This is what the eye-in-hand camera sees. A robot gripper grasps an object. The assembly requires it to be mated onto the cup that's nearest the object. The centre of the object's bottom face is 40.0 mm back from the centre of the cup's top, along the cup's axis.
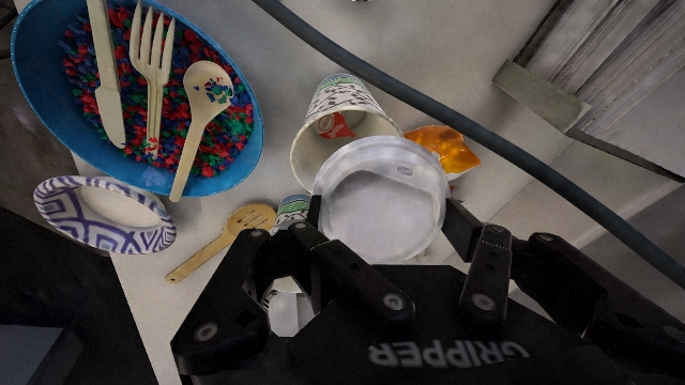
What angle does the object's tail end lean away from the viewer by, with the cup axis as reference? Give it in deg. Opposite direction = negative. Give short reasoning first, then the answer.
If it were straight, the object would be seen about 46° from end-on
It's seen about 28° from end-on
Its tail end leans 46 - 28 = 18° toward the viewer, so its leading end points away from the viewer
Answer: -18
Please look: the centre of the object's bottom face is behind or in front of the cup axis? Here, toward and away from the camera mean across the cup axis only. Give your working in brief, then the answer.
Leading end at x=379, y=203, cup at x=349, y=162
Gap along the axis ≈ 40.0 mm
Pushed straight on, it lands at x=371, y=167
Its miss has a component of 9.2 px away from the viewer
Scale that way ≈ 1.03 px/mm
Offset = 9.2 / 1.03 = 8.9 mm
Answer: Behind
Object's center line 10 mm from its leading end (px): x=381, y=211
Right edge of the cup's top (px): x=407, y=151
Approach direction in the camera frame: [-0.06, -0.68, 0.73]
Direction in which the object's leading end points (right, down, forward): [0.03, -0.42, 0.91]
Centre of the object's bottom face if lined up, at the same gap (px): x=354, y=198
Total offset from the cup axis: 18.1 mm
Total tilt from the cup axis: 18°
